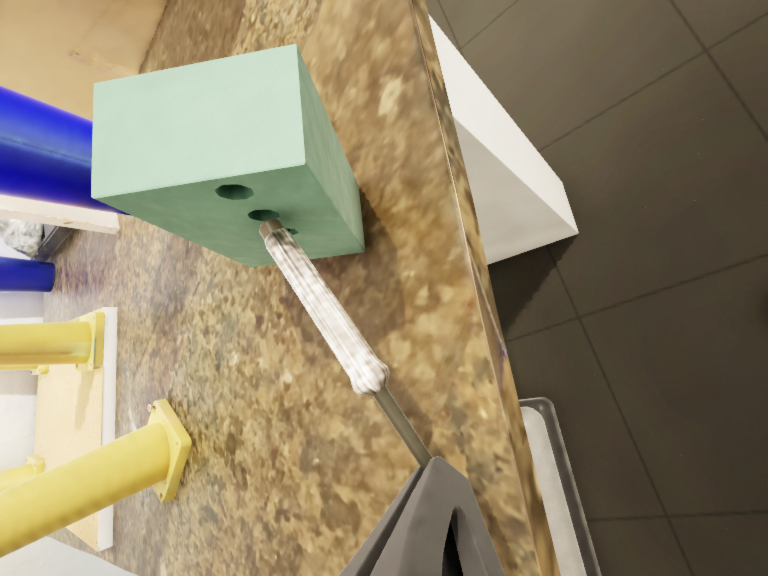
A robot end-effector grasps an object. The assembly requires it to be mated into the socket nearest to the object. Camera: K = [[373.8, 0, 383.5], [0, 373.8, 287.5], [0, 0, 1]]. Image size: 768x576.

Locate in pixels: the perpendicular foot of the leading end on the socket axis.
(264, 222)
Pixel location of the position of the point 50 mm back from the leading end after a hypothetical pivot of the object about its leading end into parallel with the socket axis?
(275, 360)
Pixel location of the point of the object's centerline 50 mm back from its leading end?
(341, 334)
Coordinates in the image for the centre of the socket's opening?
(264, 215)
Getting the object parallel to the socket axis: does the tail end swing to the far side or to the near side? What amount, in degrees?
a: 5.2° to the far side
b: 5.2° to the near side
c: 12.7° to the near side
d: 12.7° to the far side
d
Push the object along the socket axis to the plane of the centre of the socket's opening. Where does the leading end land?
(267, 216)
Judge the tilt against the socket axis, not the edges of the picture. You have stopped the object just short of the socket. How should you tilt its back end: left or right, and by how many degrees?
Left, 26.4°
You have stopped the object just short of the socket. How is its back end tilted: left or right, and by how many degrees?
Right, 26.4°
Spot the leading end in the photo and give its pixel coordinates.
(267, 224)
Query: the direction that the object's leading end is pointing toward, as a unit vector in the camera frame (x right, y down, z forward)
[-0.57, -0.80, 0.20]
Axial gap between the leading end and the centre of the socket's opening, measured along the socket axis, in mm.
3 mm
